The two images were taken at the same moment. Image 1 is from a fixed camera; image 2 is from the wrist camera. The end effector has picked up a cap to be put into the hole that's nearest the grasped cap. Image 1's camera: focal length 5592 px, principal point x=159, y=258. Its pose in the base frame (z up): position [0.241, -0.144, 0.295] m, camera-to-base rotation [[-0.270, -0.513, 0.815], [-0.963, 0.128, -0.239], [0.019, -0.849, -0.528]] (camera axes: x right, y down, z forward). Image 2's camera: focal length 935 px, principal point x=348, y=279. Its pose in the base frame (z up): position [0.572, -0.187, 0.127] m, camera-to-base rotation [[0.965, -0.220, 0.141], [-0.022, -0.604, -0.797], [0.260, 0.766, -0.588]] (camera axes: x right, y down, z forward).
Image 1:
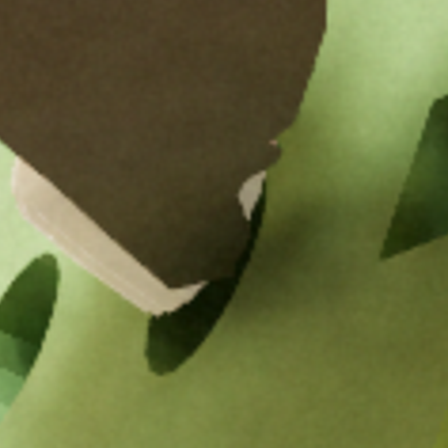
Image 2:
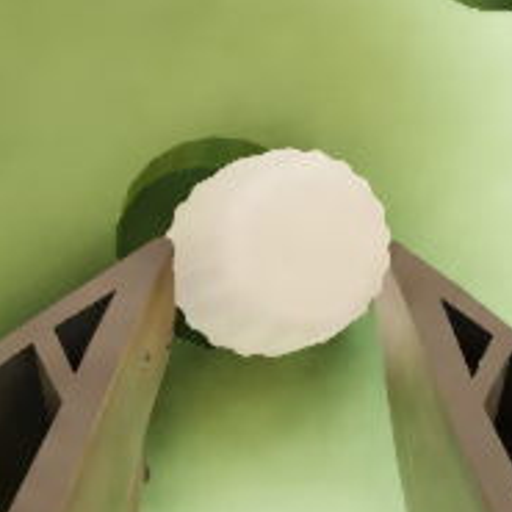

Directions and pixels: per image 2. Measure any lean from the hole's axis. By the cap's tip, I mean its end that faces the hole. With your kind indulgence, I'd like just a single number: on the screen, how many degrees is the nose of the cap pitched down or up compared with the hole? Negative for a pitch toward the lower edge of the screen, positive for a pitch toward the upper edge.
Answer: +6°
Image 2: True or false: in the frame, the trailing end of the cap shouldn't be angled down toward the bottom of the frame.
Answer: True
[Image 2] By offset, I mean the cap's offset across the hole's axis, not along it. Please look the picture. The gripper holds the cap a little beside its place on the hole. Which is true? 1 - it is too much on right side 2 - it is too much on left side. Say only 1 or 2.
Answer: 1
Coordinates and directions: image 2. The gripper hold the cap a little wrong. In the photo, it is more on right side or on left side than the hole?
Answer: Right side
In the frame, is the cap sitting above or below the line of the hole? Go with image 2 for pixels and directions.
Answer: Below
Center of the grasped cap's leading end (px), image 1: x=203, y=223
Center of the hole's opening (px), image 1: x=205, y=266
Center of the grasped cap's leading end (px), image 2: x=261, y=259
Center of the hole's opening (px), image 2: x=227, y=241
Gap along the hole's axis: 0.0012 m
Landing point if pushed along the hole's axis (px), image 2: x=258, y=262
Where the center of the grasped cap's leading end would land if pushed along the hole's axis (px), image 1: x=217, y=230
